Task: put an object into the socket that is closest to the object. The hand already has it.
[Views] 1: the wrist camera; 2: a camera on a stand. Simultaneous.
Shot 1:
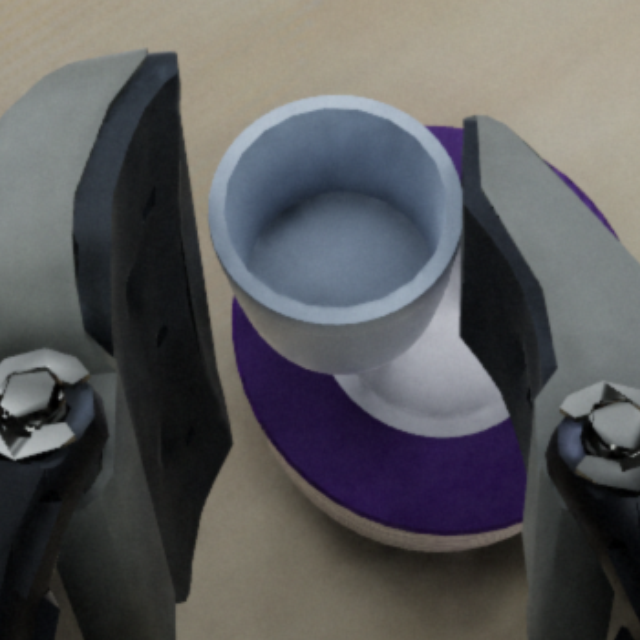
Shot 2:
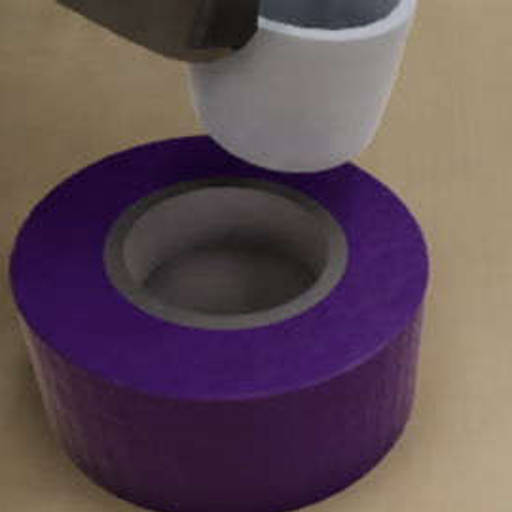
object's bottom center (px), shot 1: (340, 283)
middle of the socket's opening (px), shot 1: (434, 311)
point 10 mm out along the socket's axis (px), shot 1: (438, 291)
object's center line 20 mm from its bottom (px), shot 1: (335, 213)
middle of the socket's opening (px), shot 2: (229, 247)
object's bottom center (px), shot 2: (285, 117)
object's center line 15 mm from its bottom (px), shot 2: (295, 24)
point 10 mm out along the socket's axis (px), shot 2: (224, 190)
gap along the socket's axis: 0.0155 m
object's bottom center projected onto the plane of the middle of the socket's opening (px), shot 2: (287, 205)
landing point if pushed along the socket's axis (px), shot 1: (343, 315)
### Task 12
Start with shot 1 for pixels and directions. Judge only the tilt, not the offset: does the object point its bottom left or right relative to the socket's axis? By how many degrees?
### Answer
right, 0.3°
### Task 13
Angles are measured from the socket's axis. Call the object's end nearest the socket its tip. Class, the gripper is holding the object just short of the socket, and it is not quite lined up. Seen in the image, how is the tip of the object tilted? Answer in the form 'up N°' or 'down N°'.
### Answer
down 7.4°
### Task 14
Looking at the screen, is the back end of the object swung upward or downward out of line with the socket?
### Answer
upward
